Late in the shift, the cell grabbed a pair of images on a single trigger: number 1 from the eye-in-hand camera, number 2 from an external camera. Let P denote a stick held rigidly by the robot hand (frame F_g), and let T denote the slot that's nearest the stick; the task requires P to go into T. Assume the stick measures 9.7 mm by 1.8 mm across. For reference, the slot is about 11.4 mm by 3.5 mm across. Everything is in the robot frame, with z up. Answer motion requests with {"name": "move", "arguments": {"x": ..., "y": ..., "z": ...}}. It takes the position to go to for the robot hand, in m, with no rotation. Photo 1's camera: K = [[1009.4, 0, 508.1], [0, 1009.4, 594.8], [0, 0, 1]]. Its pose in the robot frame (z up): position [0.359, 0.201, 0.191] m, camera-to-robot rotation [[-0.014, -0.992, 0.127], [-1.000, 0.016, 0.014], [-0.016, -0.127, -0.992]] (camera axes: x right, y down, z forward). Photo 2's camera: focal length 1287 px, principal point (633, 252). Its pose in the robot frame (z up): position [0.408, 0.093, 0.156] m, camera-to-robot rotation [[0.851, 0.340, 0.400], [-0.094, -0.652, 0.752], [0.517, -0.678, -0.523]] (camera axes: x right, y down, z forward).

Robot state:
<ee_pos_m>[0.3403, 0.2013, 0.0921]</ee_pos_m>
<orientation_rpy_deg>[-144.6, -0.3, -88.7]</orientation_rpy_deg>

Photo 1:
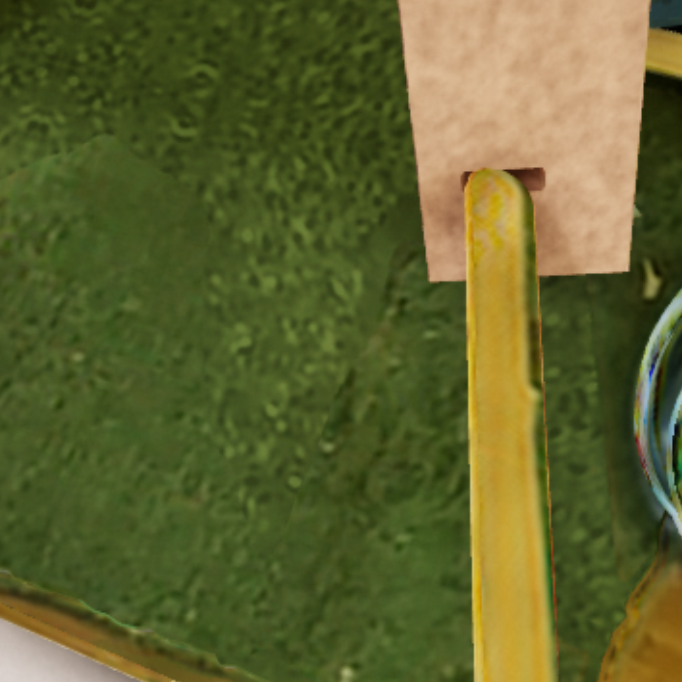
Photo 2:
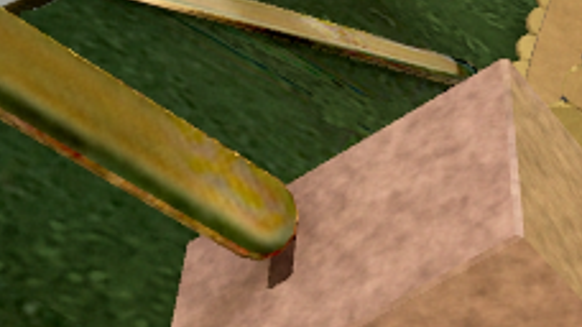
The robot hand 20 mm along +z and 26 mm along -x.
{"name": "move", "arguments": {"x": 0.3143, "y": 0.2013, "z": 0.1121}}
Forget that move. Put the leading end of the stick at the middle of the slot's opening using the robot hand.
{"name": "move", "arguments": {"x": 0.3399, "y": 0.2008, "z": 0.0906}}
